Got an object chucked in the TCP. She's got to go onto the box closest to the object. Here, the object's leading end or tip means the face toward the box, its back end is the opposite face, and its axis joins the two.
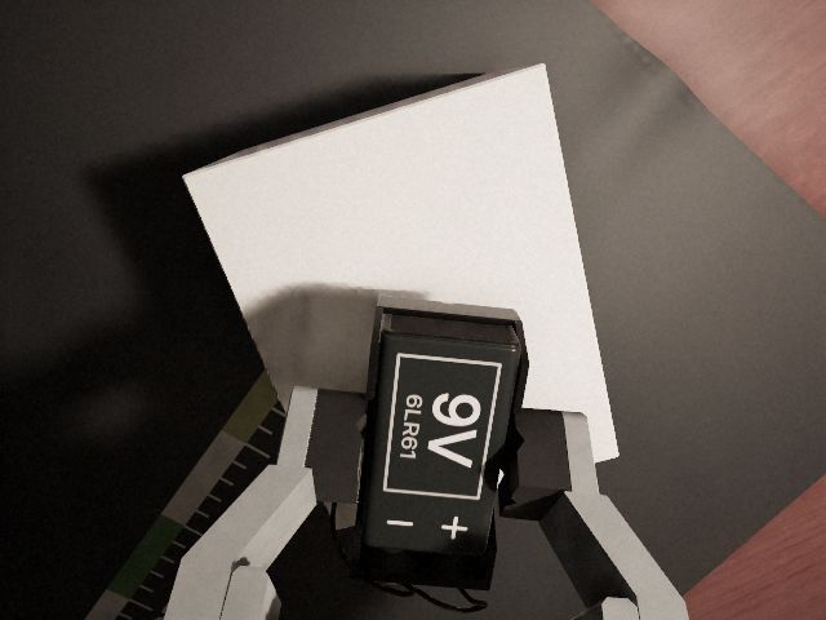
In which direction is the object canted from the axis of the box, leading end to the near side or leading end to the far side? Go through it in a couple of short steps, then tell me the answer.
If it were straight, the object would be seen about 32° from end-on
It's seen about 28° from end-on
Its back end leans 32 - 28 = 4° to the near side, so its leading end points to the far side
Answer: far side
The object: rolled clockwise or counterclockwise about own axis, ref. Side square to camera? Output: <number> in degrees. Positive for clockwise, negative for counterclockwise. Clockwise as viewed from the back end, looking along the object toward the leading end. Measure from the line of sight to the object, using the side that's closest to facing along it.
+10
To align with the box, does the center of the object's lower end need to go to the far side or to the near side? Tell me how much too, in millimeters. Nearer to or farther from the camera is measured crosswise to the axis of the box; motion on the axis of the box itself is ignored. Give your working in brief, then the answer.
Leading end at [432, 418], box at [424, 332]
Gap along the axis ≈ 22.6 mm
Pushed straight on, it lands at [426, 371]
Its miss has a component of 39.1 px to the far side
Scale that way ≈ 3.52 px/mm
Offset = 39.1 / 3.52 = 11.1 mm
Answer: near side, 11.1 mm
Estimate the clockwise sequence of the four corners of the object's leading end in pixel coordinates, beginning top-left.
[378, 294], [515, 308], [478, 526], [358, 516]
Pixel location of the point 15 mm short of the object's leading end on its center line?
[434, 454]
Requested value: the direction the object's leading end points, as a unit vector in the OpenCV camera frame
[0.00, -0.30, 0.95]
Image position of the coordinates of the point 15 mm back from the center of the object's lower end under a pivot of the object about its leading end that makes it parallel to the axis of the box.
[436, 458]
